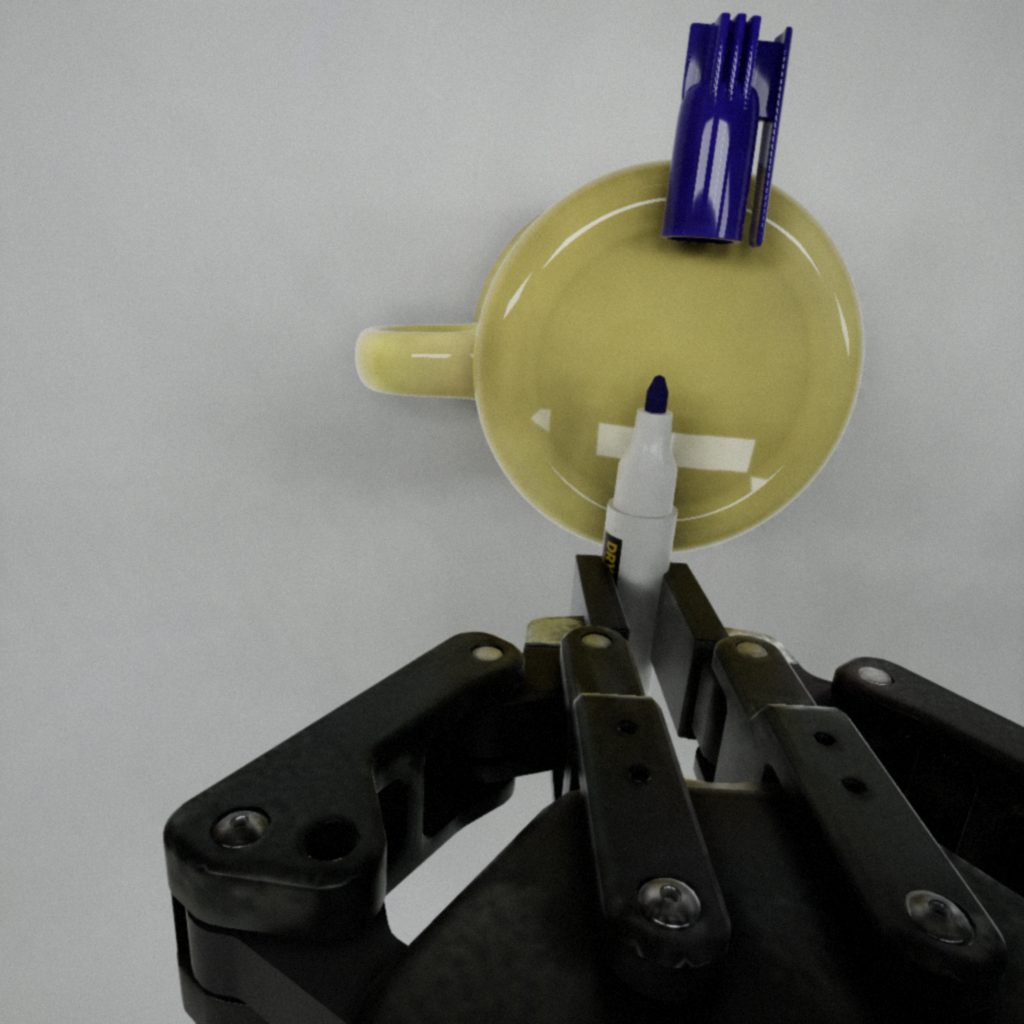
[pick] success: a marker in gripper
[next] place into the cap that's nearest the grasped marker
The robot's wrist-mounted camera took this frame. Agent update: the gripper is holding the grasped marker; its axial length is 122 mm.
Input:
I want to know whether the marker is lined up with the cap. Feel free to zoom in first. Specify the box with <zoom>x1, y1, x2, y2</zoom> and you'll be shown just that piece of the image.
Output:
<zoom>500, 170, 840, 510</zoom>
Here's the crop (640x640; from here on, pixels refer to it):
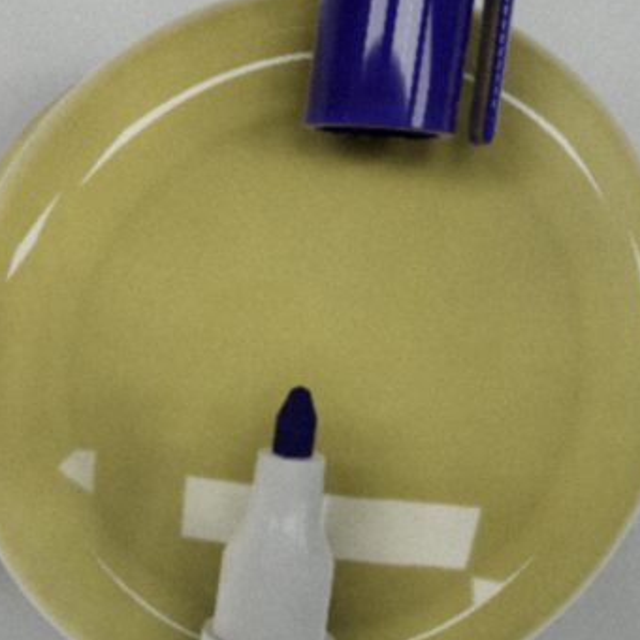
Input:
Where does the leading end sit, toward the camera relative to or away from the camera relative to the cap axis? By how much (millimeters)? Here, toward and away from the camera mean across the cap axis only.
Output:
Hard to tell from this view: probably between 12 mm toward and 0 mm. A closer look or another angle would help.
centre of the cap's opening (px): [377, 132]
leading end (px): [301, 385]
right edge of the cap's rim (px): [441, 136]
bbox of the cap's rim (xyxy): [314, 126, 440, 138]
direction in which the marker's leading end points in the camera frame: [0.07, -0.94, -0.34]
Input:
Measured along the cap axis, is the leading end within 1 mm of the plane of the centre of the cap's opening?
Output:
no
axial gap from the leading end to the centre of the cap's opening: 27 mm
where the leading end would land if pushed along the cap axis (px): [336, 124]
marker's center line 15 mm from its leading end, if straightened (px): [282, 521]
